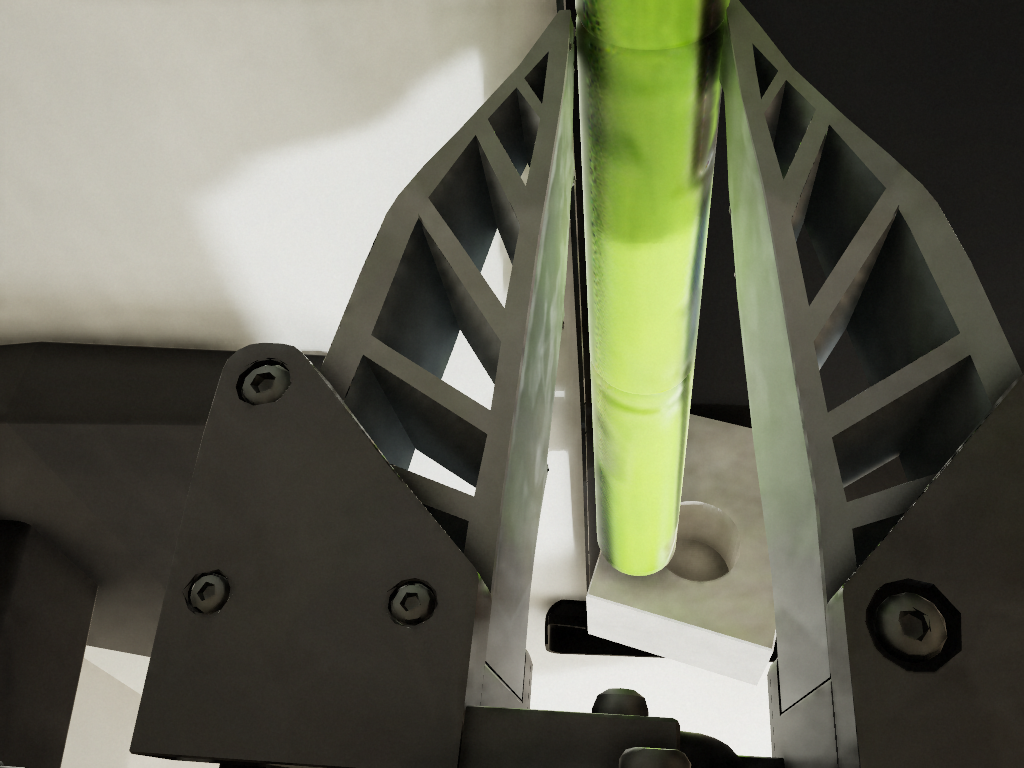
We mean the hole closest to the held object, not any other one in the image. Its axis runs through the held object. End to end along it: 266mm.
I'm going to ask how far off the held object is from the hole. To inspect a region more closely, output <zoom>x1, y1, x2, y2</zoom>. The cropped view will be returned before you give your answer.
<zoom>460, 330, 770, 640</zoom>
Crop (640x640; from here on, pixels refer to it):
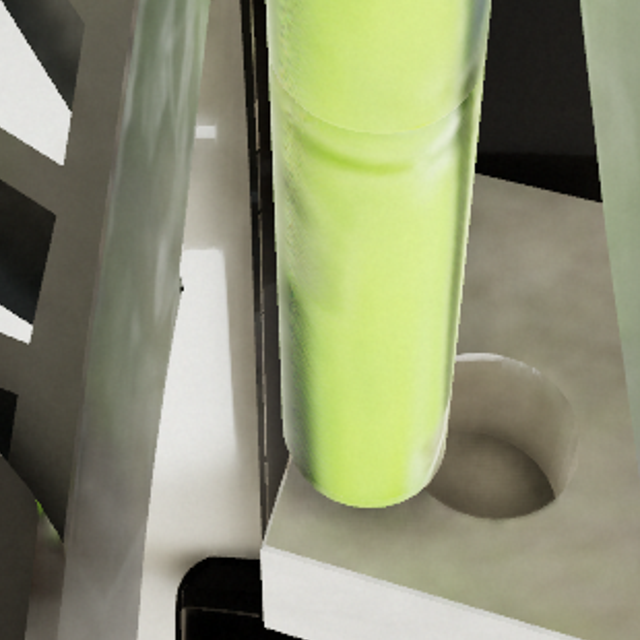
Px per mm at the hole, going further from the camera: 7.7
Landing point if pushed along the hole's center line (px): [365, 451]
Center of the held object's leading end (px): [366, 440]

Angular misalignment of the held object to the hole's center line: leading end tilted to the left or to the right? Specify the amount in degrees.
1 degree right

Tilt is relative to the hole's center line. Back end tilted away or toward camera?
away

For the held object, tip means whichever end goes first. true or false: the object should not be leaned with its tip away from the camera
false

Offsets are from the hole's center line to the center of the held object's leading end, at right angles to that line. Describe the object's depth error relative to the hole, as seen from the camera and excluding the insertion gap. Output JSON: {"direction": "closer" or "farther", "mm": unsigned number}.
{"direction": "closer", "mm": 4.8}

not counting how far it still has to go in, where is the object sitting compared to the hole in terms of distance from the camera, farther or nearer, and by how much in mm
nearer, 4.8 mm
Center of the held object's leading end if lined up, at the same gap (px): [489, 422]
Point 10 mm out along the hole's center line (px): [494, 397]
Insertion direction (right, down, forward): [0.09, 0.57, 0.82]
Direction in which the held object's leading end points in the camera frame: [0.09, 0.63, 0.77]
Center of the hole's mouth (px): [487, 434]
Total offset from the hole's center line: 14.7 mm
